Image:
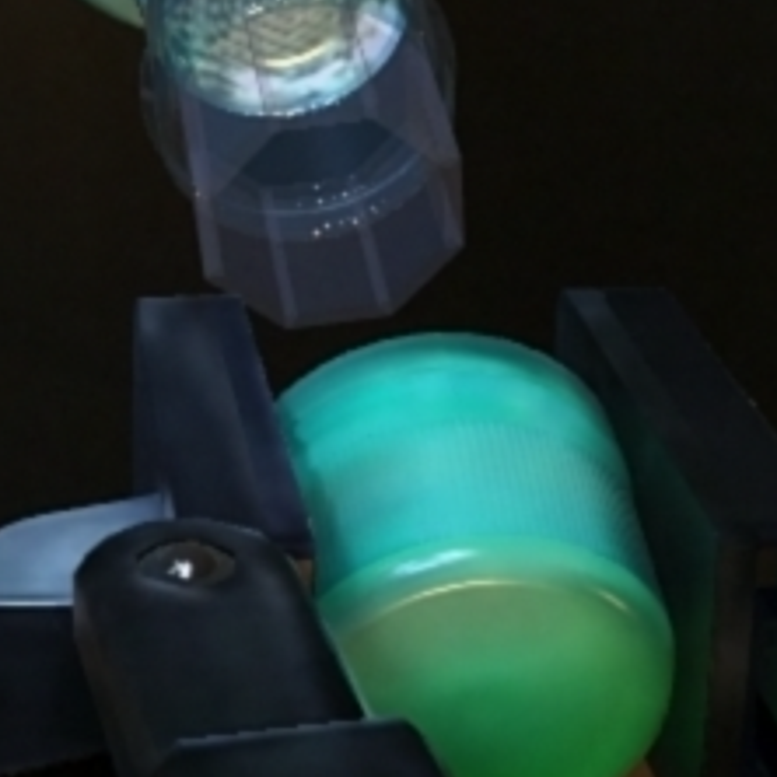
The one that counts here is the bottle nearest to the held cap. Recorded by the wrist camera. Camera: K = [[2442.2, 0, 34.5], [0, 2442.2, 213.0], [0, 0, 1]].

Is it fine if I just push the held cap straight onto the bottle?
No. Move the held cap 2 mm left and 5 mm to the near side. Then slide it straight on.
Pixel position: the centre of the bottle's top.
(330, 219)
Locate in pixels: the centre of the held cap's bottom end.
(424, 482)
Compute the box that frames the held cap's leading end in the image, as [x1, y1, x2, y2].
[231, 329, 617, 623]
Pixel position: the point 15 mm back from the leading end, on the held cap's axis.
(462, 644)
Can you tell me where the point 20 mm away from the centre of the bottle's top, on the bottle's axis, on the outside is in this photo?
(372, 391)
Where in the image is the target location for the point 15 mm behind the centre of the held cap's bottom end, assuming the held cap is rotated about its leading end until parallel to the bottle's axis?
(466, 644)
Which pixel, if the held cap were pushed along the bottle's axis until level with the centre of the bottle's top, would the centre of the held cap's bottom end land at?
(368, 268)
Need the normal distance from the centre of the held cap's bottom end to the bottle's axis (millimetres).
6
